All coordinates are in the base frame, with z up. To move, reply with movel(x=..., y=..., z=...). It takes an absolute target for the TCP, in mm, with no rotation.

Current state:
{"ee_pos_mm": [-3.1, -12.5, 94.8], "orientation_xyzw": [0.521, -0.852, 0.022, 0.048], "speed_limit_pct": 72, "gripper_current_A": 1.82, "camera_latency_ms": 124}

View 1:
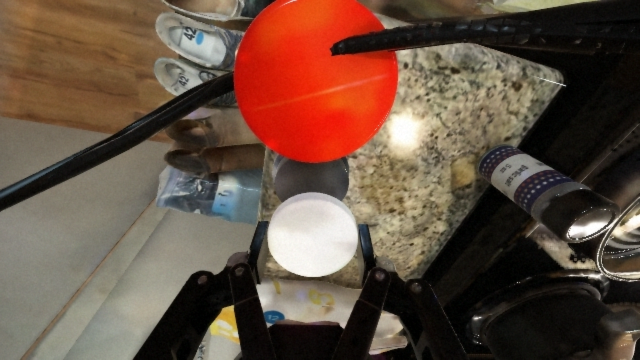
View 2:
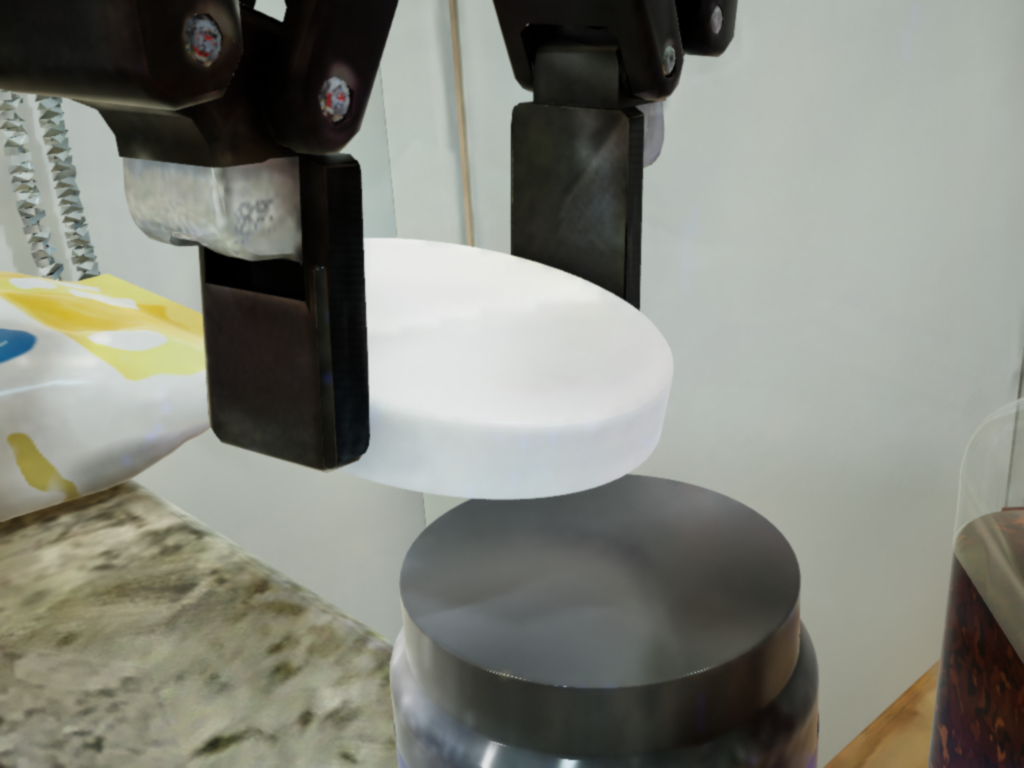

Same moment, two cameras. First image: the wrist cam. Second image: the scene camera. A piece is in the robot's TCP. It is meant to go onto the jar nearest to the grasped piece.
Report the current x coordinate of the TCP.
-3.1 mm
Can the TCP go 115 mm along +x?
movel(x=111.9, y=-12.5, z=94.8)
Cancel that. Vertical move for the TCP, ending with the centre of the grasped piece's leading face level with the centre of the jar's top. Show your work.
Now at [-3.1, -12.5, 94.8]
Move by [0.0, 0.0, -23.3]
x: -3.1 + 0.0 = -3.1
y: -12.5 + 0.0 = -12.5
z: 94.8 - 23.3 = 71.5
Answer: movel(x=-3.1, y=-12.5, z=71.5)
